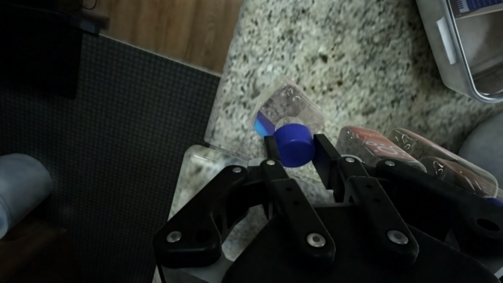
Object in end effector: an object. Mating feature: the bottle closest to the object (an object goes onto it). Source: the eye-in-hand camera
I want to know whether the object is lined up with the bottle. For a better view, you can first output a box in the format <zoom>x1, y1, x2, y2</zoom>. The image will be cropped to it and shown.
<zoom>250, 70, 350, 170</zoom>
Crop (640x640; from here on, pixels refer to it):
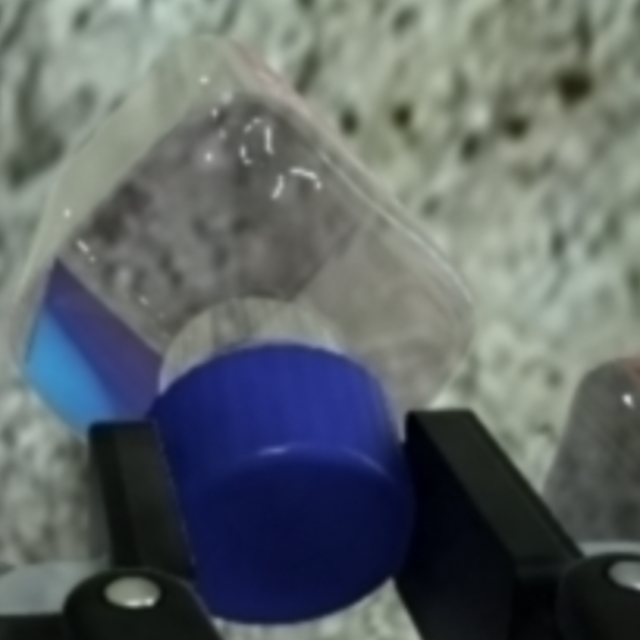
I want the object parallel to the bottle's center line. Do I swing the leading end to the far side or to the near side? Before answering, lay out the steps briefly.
If it were straight, the object would be seen about 20° from end-on
It's seen about 45° from end-on
Its rear end leans 45 - 20 = 25° to the far side, so its leading end points to the near side
Answer: Far side
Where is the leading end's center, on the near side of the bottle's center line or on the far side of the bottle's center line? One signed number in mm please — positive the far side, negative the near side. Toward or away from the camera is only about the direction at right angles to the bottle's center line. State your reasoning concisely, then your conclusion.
Leading end at [264, 443], bottle at [262, 435]
Gap along the axis ≈ 10.6 mm
Pushed straight on, it lands at [258, 415]
Its miss has a component of 20.2 px to the near side
Scale that way ≈ 7.48 px/mm
Offset = 20.2 / 7.48 = 2.7 mm
Answer: -2.7
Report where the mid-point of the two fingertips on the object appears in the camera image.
[278, 496]
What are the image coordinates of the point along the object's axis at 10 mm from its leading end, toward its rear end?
[277, 503]
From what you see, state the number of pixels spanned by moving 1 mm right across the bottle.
8.0
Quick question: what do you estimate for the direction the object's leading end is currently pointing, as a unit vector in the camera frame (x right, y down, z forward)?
[-0.03, -0.70, 0.72]
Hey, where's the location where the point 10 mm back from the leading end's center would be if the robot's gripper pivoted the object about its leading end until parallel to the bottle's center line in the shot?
[271, 472]
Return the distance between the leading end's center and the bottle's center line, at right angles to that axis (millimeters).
2.7 mm
